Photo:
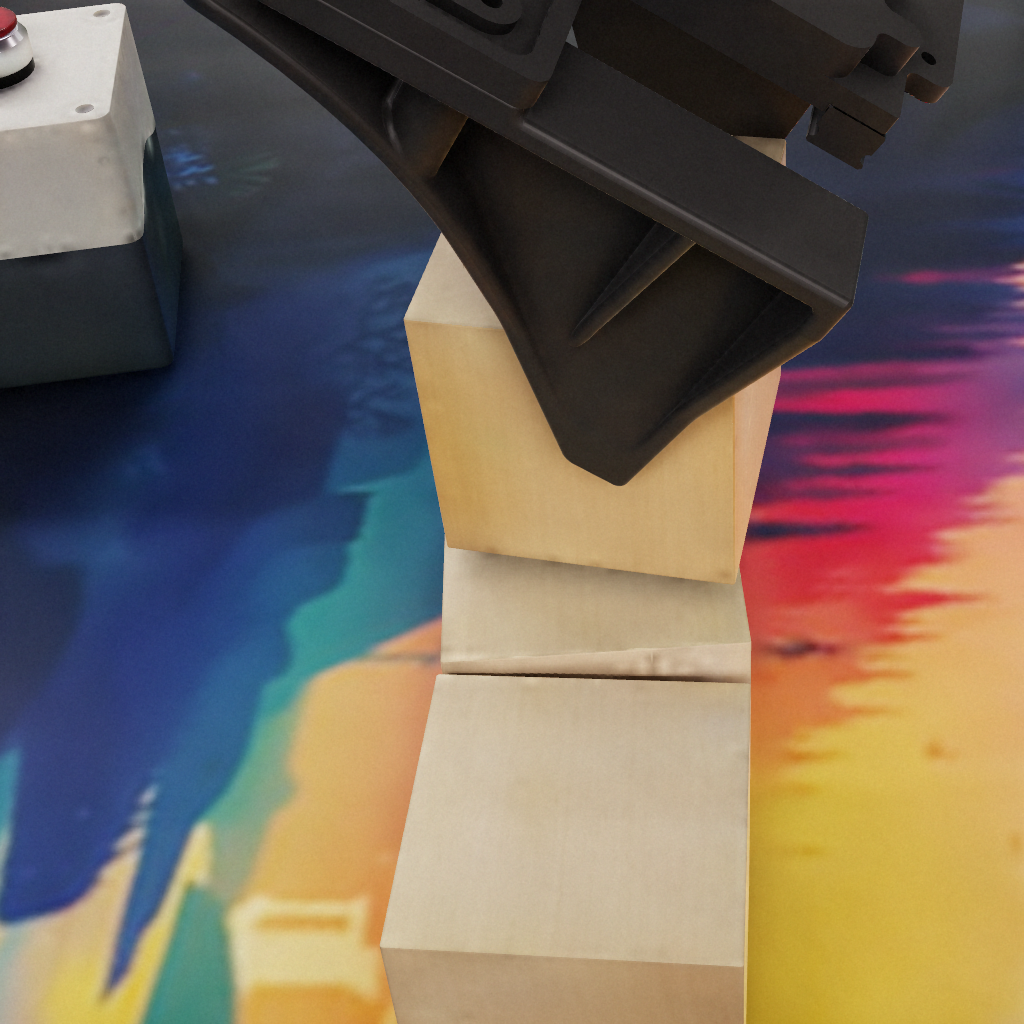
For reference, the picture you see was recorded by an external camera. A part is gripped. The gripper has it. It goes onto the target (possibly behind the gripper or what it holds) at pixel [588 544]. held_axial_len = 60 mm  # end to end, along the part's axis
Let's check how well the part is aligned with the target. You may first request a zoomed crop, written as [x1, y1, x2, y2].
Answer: [250, 170, 850, 770]
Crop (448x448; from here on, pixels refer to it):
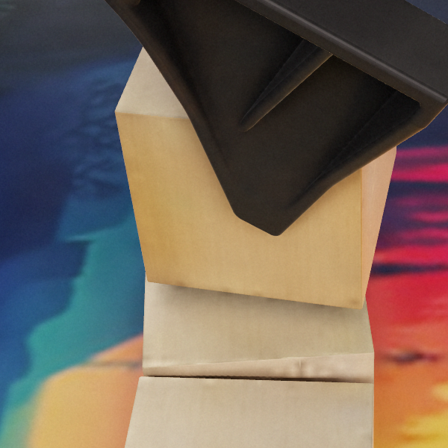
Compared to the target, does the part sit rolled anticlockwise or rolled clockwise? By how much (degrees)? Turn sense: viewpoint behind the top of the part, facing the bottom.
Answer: Clockwise, 15.5°
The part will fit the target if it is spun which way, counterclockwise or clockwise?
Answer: counterclockwise
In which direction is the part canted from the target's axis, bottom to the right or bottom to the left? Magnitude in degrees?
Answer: Right, 0.8°
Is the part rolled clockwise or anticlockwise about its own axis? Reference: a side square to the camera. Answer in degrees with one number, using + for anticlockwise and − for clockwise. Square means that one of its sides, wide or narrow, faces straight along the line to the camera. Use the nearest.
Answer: -15.1
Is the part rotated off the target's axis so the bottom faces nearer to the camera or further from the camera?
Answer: Further
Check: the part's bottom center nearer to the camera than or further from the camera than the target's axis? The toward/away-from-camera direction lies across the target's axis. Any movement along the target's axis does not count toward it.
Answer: Further
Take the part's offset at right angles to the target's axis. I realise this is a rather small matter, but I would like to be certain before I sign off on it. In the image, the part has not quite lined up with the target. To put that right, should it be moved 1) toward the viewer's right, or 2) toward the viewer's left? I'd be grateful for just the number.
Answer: 2
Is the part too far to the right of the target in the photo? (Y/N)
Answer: Y
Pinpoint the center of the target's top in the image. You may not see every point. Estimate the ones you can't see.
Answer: [252, 279]
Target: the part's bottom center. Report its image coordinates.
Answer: [275, 215]
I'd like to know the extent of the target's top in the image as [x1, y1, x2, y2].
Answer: [140, 201, 375, 368]
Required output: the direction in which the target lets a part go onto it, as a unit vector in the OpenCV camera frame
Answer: [0.09, 0.75, 0.65]
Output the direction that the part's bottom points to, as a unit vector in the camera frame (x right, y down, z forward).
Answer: [0.10, 0.67, 0.73]
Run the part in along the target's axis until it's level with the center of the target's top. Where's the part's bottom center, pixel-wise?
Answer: [277, 236]
